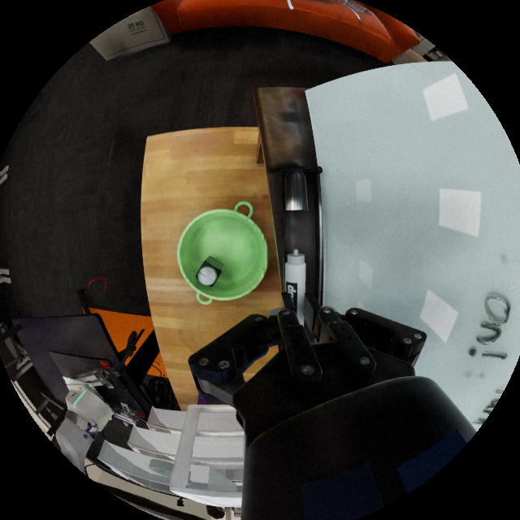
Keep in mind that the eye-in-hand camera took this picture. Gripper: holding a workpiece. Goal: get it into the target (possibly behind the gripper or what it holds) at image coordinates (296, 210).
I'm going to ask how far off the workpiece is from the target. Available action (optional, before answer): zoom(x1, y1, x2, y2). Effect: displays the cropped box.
zoom(200, 180, 350, 330)
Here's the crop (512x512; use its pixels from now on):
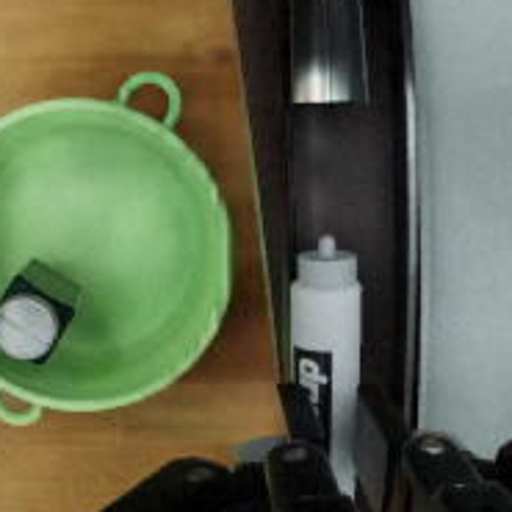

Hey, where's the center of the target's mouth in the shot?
(329, 103)

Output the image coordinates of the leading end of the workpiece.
(326, 235)

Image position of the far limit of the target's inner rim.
(329, 104)

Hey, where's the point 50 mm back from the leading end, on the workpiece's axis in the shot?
(326, 423)

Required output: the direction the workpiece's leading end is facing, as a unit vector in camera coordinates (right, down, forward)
[-0.05, -0.98, -0.21]

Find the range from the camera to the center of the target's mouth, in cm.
15.9 cm

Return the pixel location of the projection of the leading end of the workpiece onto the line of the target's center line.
(332, 234)

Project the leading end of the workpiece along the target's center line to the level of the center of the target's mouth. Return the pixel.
(323, 103)

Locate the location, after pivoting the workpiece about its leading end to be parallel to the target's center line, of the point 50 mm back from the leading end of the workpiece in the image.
(325, 424)

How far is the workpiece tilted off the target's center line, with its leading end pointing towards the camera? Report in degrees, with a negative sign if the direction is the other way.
0
